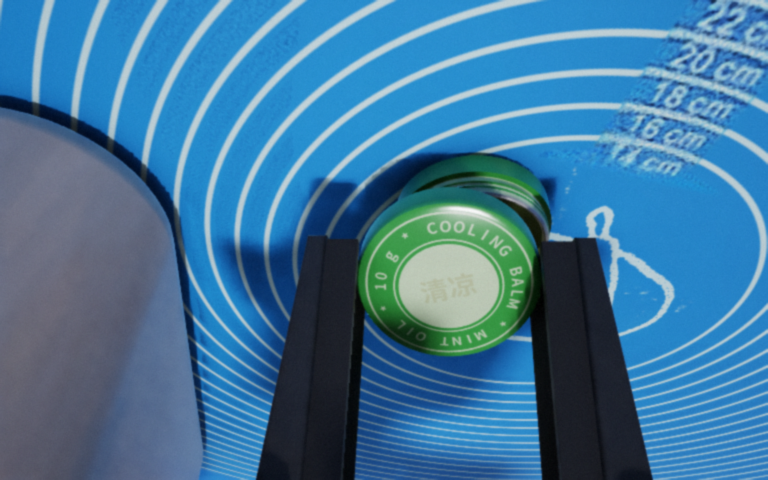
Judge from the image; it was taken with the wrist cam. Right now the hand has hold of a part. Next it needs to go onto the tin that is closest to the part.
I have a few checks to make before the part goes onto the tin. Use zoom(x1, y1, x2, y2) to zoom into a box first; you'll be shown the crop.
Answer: zoom(280, 10, 670, 400)
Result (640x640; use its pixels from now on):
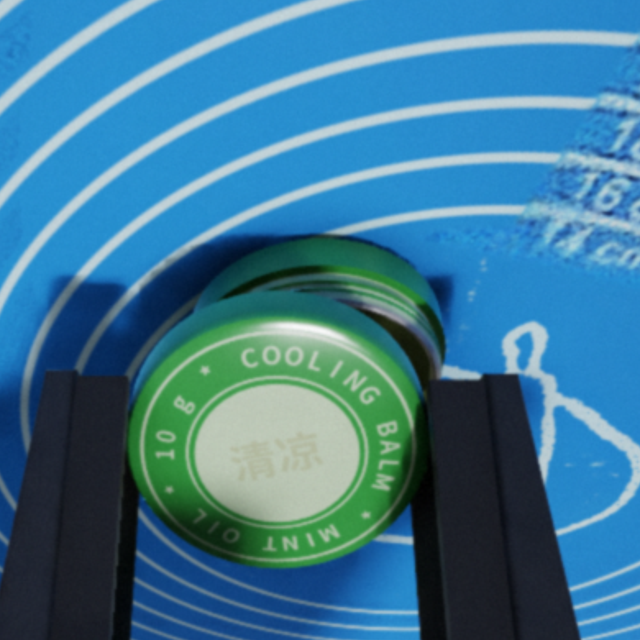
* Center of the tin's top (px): [316, 388]
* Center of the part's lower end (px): [274, 424]
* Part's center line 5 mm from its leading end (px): [275, 441]
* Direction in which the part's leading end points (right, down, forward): [0.08, -0.47, 0.88]
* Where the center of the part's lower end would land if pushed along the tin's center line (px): [274, 374]
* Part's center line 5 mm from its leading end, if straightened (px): [275, 450]

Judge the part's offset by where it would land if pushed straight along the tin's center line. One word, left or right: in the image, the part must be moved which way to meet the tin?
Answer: right

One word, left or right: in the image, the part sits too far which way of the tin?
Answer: left

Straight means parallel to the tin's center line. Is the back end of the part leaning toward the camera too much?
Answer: Yes

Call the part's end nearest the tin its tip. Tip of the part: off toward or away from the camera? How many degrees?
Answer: Away, 20.0°

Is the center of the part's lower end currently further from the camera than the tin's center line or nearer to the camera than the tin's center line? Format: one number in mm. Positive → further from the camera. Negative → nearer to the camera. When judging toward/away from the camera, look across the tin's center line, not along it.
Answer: -3.9

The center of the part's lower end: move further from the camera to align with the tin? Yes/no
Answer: Yes

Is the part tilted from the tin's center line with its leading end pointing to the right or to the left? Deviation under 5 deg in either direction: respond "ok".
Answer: ok
